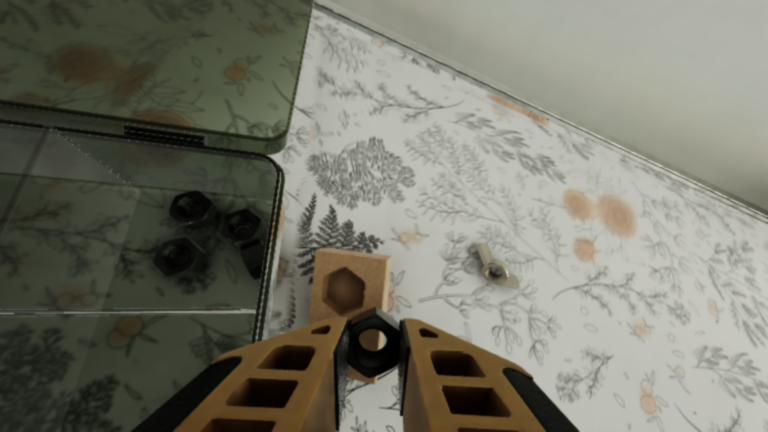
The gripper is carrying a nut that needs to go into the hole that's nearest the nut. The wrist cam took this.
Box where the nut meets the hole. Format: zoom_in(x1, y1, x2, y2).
zoom_in(260, 180, 480, 400)
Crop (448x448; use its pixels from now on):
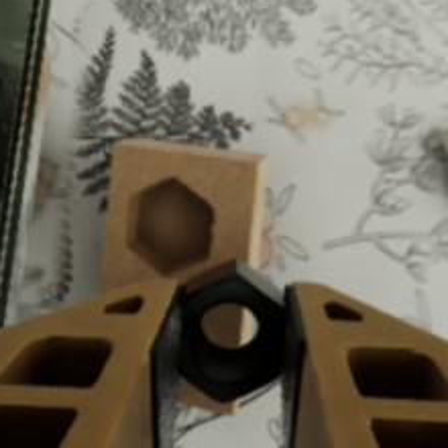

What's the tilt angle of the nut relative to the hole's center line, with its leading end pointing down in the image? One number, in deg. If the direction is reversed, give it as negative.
5

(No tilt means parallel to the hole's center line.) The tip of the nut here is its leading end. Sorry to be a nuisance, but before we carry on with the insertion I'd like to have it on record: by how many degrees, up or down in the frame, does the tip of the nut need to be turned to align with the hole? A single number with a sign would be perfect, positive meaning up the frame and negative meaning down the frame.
+5°

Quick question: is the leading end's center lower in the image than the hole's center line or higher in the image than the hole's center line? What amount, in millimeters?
Lower, 8.7 mm

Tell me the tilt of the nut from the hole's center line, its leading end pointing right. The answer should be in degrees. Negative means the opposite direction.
-12

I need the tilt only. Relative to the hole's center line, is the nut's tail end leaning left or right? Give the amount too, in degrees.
Right, 12°

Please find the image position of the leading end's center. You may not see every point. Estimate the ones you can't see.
[230, 315]

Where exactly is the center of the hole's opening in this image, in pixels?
[168, 226]

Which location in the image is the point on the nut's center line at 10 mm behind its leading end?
[228, 338]

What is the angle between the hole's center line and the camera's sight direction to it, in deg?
25°

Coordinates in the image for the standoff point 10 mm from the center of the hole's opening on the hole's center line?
[151, 239]

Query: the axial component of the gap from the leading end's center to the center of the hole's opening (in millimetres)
21.2 mm

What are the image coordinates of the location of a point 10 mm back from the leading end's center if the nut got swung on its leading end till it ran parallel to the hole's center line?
[215, 343]

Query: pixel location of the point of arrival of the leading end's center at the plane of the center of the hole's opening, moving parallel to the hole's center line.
[253, 272]

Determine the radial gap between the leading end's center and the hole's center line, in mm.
20.7 mm
